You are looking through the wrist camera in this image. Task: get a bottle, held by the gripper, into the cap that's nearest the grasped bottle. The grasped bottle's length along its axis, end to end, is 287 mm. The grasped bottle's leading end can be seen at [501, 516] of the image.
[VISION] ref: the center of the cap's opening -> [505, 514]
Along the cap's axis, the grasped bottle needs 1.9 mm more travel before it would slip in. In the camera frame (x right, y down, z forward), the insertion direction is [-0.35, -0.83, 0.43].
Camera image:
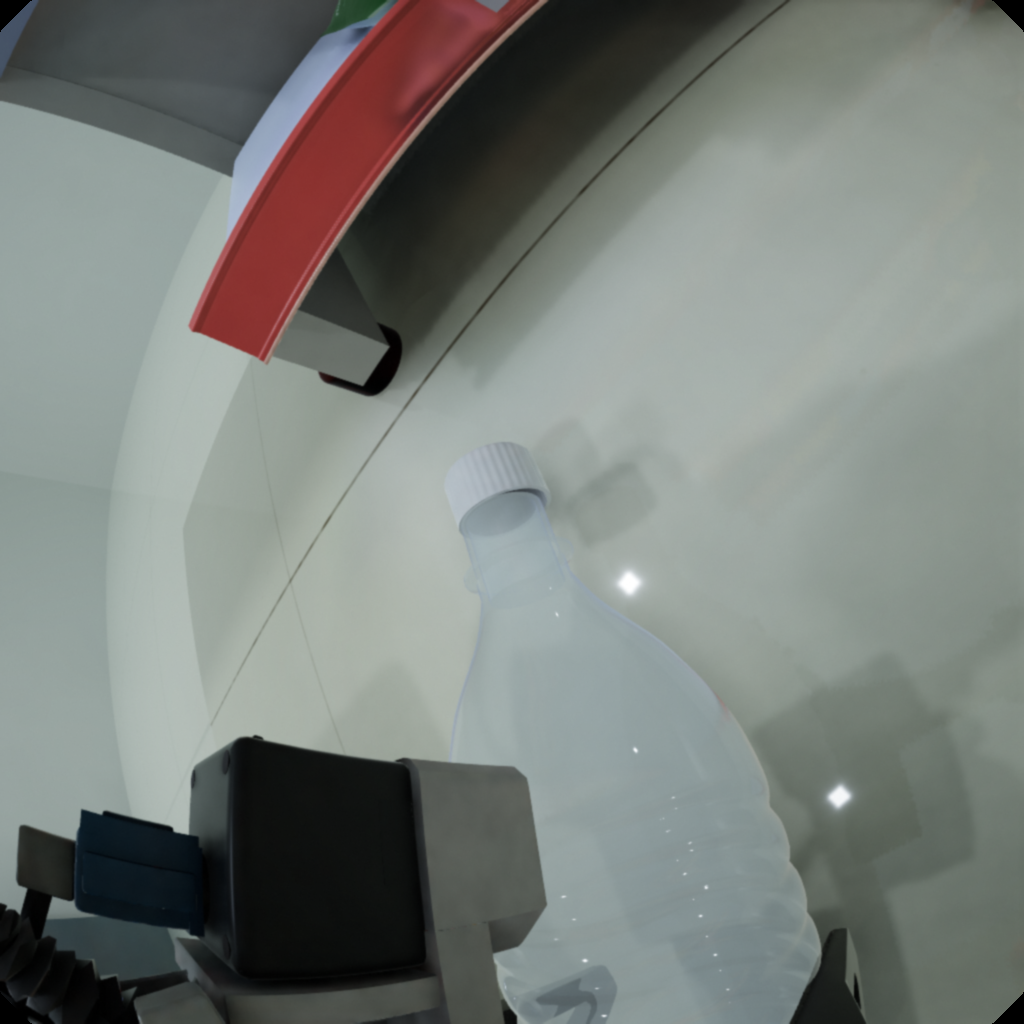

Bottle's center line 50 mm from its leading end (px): [558, 677]
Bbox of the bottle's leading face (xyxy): [460, 491, 541, 538]
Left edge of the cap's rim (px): [464, 531]
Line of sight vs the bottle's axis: 61.7 degrees
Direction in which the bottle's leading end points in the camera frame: [-0.30, -0.83, 0.48]
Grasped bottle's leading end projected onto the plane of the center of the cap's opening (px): [499, 511]
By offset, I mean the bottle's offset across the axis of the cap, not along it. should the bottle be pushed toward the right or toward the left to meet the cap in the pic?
toward the right
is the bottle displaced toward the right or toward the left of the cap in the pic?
toward the left
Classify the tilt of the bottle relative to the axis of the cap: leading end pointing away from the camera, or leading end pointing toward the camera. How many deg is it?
Away, 3.0 degrees
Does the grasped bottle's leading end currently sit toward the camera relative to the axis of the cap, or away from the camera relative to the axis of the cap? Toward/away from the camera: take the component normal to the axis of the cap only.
Toward
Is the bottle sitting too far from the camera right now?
No
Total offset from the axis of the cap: 0.004 m
